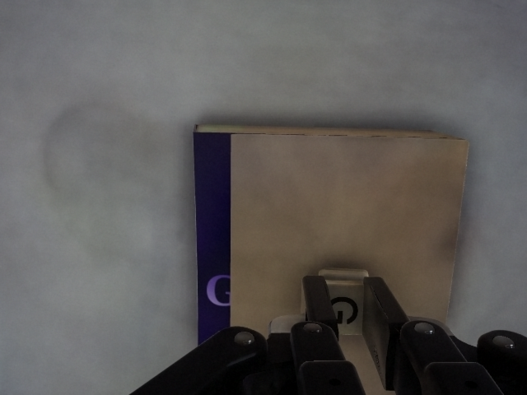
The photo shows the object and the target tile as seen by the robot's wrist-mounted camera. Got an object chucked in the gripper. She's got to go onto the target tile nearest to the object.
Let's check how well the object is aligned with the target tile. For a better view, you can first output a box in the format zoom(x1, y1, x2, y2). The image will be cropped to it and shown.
zoom(290, 240, 430, 380)
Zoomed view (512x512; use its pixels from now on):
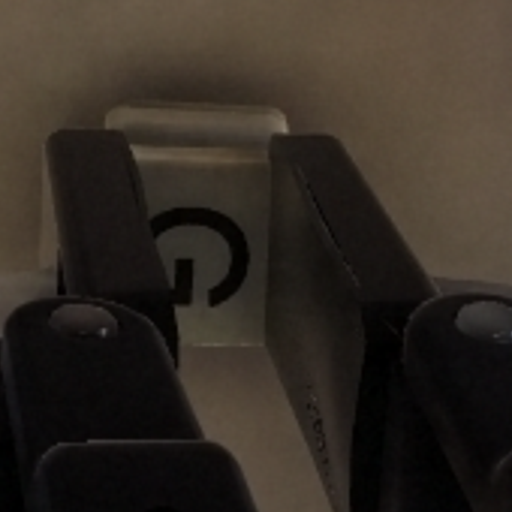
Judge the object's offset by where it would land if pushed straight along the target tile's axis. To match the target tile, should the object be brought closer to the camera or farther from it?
Farther
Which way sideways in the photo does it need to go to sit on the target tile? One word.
right
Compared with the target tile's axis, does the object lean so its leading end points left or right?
left
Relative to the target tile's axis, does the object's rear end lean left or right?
right
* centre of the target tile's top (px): (193, 212)
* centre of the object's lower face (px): (177, 236)
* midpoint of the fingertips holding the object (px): (183, 228)
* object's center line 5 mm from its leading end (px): (185, 256)
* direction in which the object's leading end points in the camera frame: [0.00, -0.15, 0.99]
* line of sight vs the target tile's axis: 27 degrees
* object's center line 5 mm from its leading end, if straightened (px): (182, 260)
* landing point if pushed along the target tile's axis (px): (170, 202)
